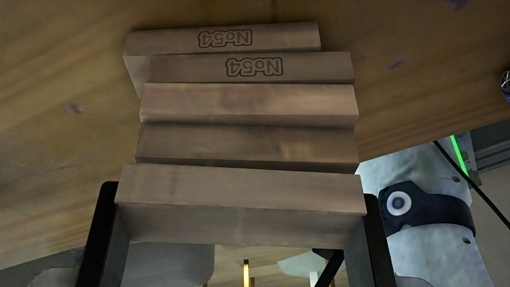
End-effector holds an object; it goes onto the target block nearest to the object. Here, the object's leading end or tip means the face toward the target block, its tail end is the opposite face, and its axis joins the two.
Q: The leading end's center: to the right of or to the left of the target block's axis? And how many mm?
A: 1.9 mm left
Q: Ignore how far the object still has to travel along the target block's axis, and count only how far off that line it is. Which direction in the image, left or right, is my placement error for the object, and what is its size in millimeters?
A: Left, 1.9 mm
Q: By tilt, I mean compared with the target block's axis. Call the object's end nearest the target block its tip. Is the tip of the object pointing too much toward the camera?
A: No
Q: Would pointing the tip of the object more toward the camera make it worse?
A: No
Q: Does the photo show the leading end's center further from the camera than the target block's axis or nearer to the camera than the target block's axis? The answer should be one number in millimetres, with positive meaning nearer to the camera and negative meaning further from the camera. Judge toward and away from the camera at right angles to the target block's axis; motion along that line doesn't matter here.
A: 4.0
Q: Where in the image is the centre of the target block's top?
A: (247, 179)
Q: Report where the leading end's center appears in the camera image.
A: (241, 189)
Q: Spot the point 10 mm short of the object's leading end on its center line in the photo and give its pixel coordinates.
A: (240, 215)
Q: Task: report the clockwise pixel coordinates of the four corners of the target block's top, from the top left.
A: (132, 156), (361, 163), (343, 198), (142, 194)
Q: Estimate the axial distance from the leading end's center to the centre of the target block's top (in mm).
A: 6.3
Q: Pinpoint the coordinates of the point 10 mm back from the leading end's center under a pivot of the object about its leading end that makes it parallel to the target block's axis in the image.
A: (241, 216)
